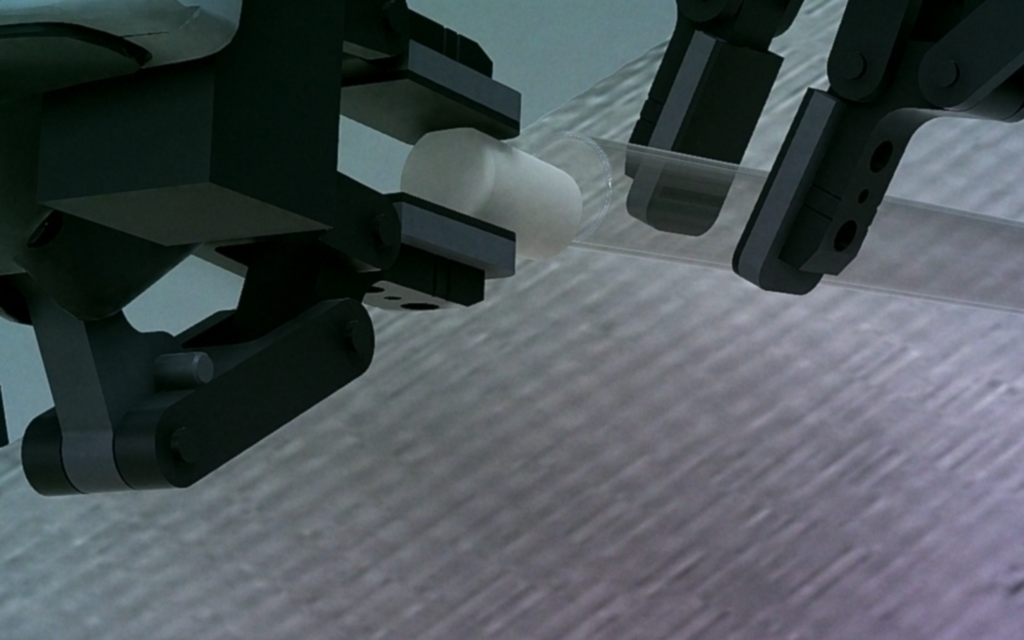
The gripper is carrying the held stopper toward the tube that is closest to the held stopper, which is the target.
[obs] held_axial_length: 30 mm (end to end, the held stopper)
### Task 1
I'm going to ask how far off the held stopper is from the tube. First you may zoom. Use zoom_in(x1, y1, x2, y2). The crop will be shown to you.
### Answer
zoom_in(420, 100, 670, 350)
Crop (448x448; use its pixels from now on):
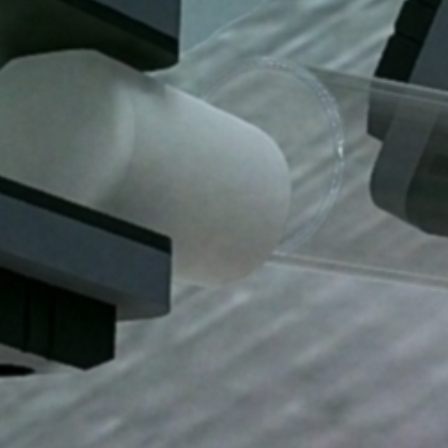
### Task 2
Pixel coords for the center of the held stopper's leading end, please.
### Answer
(227, 206)
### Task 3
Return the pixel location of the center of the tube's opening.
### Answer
(255, 158)
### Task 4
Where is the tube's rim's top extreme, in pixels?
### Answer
(271, 68)
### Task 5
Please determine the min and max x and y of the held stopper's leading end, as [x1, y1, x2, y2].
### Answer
[158, 123, 297, 289]
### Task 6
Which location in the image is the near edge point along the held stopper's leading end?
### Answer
(294, 218)
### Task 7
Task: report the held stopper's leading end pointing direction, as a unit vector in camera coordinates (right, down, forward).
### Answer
[0.58, 0.18, 0.79]
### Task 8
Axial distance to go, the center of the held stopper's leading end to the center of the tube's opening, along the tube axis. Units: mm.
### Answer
6 mm
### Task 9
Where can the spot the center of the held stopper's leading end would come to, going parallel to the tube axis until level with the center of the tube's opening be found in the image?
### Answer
(264, 212)
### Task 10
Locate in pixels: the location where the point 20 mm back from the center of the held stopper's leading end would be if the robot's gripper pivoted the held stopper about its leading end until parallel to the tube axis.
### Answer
(105, 186)
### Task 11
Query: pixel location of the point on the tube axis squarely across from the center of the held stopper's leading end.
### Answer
(219, 152)
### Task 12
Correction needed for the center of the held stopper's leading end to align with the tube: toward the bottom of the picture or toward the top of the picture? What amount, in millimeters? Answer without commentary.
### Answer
5 mm up
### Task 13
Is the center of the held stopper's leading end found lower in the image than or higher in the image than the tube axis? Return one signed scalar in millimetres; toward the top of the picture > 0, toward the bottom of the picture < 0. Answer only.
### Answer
-5
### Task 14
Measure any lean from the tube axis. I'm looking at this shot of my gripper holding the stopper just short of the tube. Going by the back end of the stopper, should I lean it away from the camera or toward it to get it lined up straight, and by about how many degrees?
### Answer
Toward the camera, 1.6°
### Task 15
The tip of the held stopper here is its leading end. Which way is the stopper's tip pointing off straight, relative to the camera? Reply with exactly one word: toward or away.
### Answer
toward
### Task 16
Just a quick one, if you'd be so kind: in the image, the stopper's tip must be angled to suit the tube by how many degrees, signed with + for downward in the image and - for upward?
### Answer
-6.0°
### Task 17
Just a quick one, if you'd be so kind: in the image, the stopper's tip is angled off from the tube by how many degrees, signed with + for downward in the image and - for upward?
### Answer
+6.0°
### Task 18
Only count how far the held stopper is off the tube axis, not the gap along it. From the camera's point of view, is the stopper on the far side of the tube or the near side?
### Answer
The near side
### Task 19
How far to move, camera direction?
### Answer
2 mm away from the camera.
